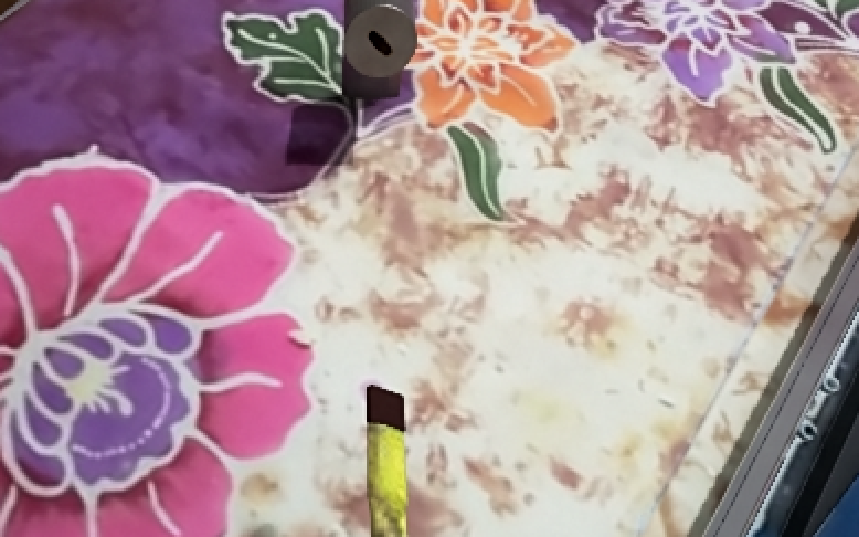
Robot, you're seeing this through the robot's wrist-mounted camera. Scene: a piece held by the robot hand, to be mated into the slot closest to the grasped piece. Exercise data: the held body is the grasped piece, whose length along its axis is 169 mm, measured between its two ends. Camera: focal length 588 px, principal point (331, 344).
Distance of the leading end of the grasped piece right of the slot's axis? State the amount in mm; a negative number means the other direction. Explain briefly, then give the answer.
Leading end at (384, 390), slot at (380, 43)
Gap along the axis ≈ 138.9 mm
Pushed straight in, it lands at (374, 52)
Its miss has a component of 5.8 px left
Scale that way ≈ 2.8 px/mm
Offset = 5.8 / 2.8 = 2.1 mm
Final answer: -2.1
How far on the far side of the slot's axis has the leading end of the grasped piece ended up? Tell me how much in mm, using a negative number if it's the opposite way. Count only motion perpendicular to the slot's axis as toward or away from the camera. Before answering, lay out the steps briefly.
Leading end at (384, 390), slot at (380, 43)
Gap along the axis ≈ 138.9 mm
Pushed straight in, it lands at (374, 52)
Its miss has a component of 8.4 px away from the camera
Scale that way ≈ 2.69 px/mm
Offset = 8.4 / 2.69 = 3.1 mm
Final answer: 3.1
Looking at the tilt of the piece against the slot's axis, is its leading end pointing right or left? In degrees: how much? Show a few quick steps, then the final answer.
Leading end at (384, 390)
20 mm back along its center line: (386, 472)
If it were straight, that would be at (387, 472)
The difference has a component of 0.5 px left
At about 4.69 px/mm, that's 0.5 / 4.69 = 0.1 mm
Its back end leans asin(0.1 / 20) = 0° that way
Final answer: 0 deg
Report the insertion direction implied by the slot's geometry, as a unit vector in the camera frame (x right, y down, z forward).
[0.02, -0.84, 0.55]
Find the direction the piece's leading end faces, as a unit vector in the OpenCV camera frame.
[0.03, -0.83, 0.55]
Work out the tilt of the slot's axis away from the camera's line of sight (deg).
30 deg
